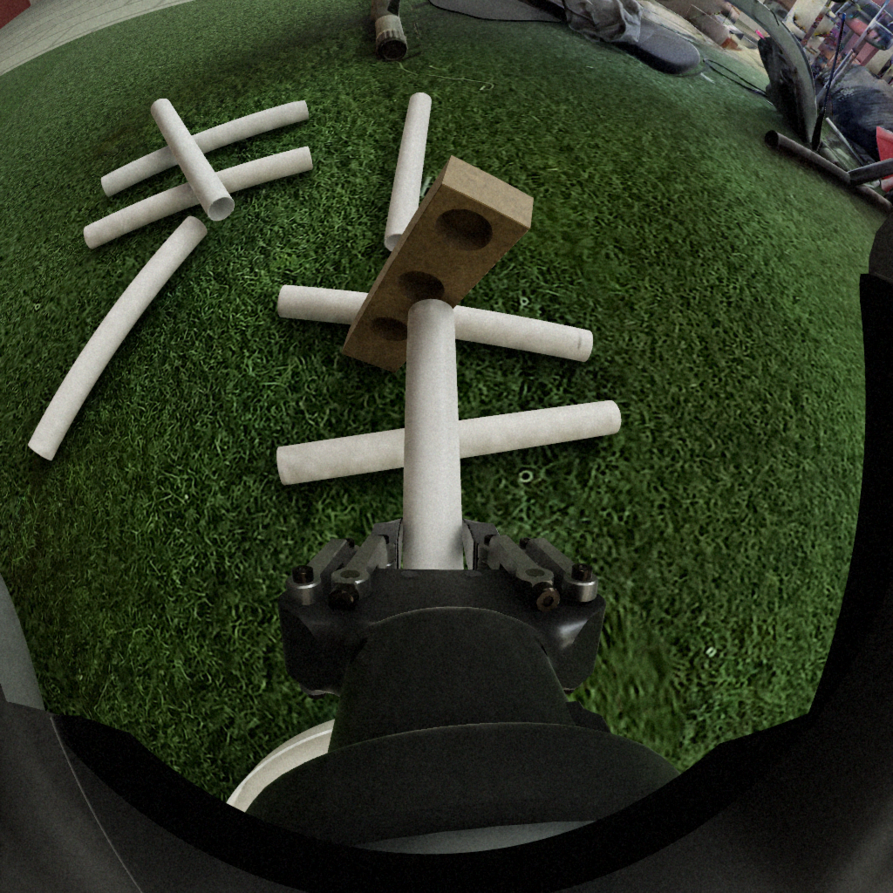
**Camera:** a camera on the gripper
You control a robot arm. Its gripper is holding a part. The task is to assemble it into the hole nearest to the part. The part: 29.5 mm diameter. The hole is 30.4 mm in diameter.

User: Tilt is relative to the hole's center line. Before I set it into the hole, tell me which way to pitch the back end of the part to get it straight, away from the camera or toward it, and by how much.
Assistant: Away from the camera by 8°
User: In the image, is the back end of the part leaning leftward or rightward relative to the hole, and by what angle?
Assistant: Rightward, 10°
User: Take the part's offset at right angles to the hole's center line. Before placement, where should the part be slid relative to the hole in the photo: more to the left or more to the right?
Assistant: It should be slid more to the left.
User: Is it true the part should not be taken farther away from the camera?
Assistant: Yes
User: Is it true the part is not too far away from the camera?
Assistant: No
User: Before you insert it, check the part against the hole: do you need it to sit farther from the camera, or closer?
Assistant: Closer
